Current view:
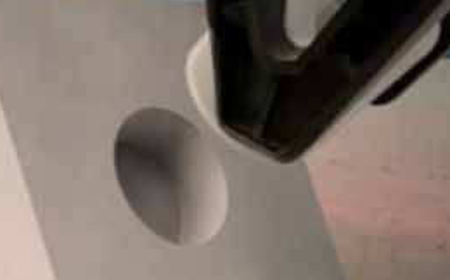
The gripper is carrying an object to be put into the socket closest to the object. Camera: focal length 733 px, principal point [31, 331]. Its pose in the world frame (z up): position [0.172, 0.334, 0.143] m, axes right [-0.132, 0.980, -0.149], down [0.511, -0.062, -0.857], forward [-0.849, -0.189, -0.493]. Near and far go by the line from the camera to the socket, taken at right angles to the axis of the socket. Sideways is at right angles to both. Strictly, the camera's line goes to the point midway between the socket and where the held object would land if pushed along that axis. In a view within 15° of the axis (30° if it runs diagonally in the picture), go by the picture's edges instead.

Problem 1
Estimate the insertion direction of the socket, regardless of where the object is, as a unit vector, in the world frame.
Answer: [-0.52, -0.67, -0.53]
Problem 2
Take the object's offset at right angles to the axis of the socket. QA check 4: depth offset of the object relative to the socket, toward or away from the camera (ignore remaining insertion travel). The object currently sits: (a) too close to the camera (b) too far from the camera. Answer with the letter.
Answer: a
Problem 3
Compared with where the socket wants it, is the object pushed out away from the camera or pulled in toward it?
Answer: Pulled in
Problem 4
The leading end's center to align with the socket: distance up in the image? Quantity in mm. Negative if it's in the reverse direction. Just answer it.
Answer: -4
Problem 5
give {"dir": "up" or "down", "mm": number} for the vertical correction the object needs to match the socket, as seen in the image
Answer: {"dir": "down", "mm": 4}
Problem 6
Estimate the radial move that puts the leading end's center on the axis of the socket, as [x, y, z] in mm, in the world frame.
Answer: [-1.0, 3.3, -3.1]
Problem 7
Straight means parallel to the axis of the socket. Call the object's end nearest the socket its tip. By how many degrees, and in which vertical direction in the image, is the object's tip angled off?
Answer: 12° down
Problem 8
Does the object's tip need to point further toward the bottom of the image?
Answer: No
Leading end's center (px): [251, 100]
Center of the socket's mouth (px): [173, 175]
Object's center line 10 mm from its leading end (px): [294, 57]
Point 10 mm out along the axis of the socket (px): [210, 153]
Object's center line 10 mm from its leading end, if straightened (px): [301, 68]
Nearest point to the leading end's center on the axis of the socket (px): [271, 116]
